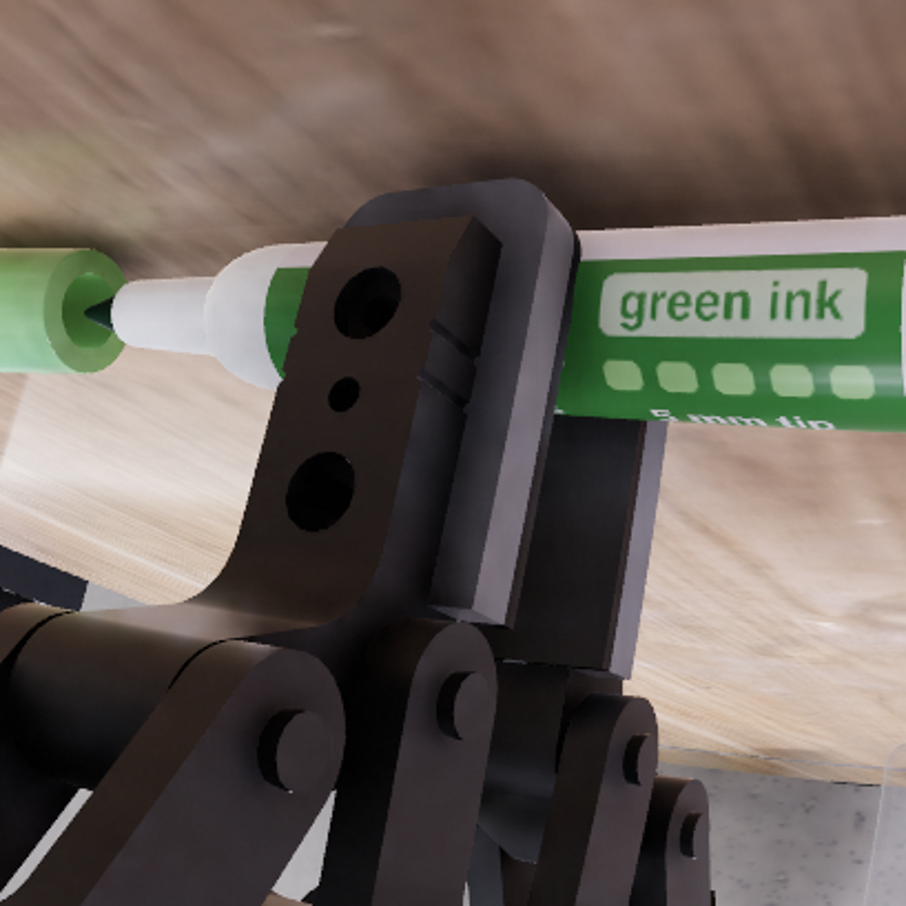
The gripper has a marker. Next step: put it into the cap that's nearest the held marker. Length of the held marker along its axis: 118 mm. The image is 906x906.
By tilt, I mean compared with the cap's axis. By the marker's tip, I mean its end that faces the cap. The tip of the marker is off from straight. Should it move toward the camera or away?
toward

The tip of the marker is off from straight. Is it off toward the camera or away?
away
